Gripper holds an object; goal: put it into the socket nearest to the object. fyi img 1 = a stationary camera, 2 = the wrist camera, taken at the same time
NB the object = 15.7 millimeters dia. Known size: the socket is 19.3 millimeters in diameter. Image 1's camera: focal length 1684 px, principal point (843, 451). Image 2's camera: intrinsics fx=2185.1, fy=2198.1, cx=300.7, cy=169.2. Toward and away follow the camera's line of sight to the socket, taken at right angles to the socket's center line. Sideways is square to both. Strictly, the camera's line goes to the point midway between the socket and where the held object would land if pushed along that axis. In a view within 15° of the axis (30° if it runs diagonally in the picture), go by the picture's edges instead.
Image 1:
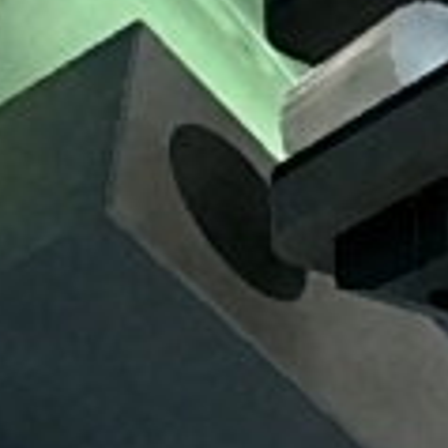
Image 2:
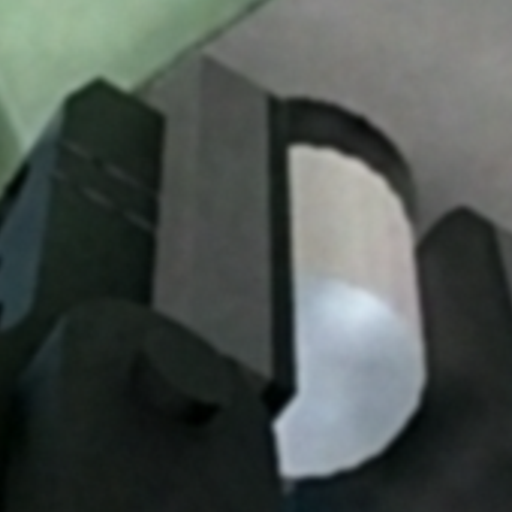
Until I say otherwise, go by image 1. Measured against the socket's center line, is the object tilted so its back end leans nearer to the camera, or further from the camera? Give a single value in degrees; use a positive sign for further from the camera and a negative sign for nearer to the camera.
-22.8

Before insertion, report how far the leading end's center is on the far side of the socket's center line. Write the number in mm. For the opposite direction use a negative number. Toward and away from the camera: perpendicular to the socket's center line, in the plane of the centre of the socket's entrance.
0.5
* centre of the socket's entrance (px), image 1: (241, 213)
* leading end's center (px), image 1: (349, 153)
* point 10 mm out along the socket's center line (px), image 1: (326, 163)
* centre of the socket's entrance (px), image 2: (294, 227)
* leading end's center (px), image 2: (296, 244)
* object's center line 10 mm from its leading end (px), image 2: (298, 324)
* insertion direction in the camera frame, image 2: [0.00, -0.11, 0.99]
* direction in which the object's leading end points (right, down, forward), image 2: [-0.01, -0.49, 0.87]
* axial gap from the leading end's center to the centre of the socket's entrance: 12.3 mm
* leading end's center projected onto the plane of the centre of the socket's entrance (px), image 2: (297, 220)
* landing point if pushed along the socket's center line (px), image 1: (244, 214)

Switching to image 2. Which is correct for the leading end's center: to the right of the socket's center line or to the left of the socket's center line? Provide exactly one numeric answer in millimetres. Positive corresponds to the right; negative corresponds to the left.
0.2
